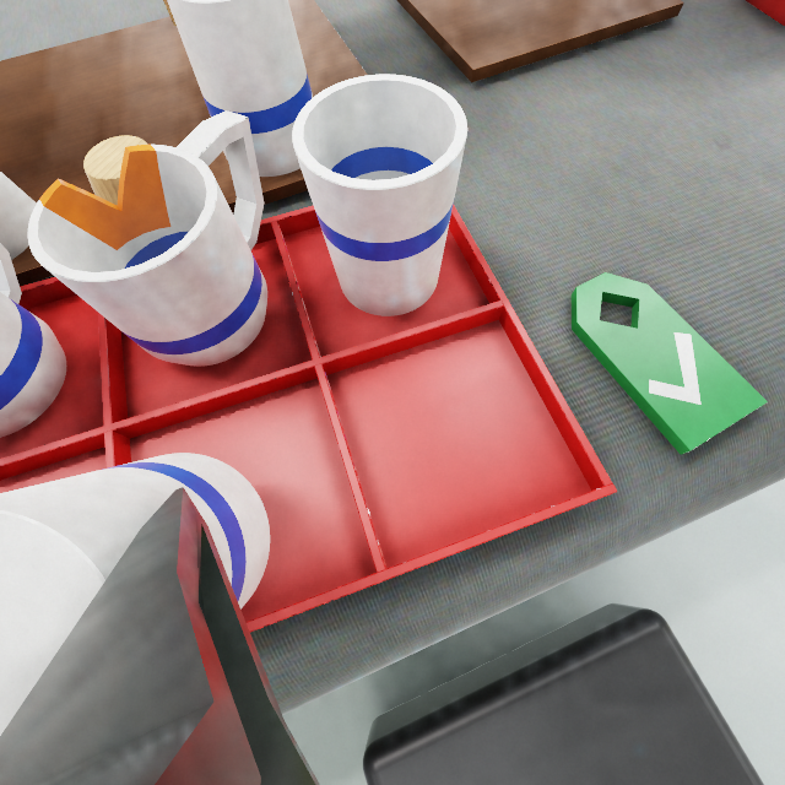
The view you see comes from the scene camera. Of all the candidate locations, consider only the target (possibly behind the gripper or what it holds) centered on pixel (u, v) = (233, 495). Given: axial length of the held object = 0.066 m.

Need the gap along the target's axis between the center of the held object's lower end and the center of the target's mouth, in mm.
11.9
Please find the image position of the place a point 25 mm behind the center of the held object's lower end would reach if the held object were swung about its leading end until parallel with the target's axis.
[121, 538]
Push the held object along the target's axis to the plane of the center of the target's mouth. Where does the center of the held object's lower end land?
[198, 545]
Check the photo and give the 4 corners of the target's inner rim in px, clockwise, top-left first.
[111, 430], [314, 365], [377, 573], [126, 668]
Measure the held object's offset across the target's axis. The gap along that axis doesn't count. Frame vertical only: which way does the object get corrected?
Toward the top
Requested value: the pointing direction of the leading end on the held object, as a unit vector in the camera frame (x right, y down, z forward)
[-0.08, 0.10, 0.99]
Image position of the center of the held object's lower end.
[178, 543]
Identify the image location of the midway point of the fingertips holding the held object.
[75, 563]
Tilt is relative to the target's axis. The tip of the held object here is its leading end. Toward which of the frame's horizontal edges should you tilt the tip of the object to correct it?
Toward the bottom edge
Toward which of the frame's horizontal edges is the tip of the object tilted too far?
Toward the top edge
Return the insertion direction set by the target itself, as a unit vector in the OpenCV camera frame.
[0.03, 0.40, 0.92]
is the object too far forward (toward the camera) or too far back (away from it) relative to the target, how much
too far back, 5.3 mm
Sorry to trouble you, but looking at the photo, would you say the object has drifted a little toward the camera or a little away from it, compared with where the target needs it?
away
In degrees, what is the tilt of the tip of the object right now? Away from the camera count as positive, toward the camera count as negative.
+11°
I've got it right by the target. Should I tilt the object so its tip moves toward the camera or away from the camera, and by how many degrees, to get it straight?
Tip toward the camera, 11°
